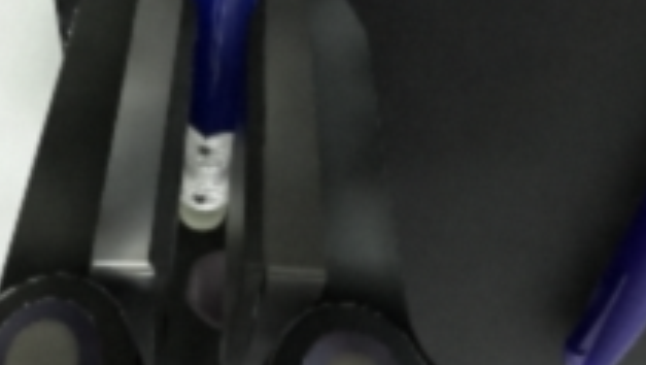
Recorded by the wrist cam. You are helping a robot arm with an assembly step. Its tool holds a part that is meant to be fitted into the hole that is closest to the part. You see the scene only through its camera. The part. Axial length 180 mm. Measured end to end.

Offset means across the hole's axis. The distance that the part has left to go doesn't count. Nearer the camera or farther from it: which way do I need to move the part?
Nearer the camera.
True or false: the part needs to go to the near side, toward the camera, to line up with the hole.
True
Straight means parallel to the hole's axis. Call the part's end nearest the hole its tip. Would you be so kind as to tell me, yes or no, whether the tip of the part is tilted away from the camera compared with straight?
No
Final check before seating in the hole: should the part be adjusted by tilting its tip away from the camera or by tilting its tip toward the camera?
It should be adjusted by tilting its tip 6° away from the camera.
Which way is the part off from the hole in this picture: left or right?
left
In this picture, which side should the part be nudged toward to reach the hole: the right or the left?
It should be nudged toward the right.
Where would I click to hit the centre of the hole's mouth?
[224, 287]
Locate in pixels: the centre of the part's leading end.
[201, 217]
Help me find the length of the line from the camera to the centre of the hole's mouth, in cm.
11.1 cm
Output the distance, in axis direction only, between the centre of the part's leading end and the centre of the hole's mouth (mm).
8.9 mm
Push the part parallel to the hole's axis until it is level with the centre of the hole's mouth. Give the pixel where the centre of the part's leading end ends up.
[198, 258]
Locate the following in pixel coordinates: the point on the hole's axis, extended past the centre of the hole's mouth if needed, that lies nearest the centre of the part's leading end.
[228, 246]
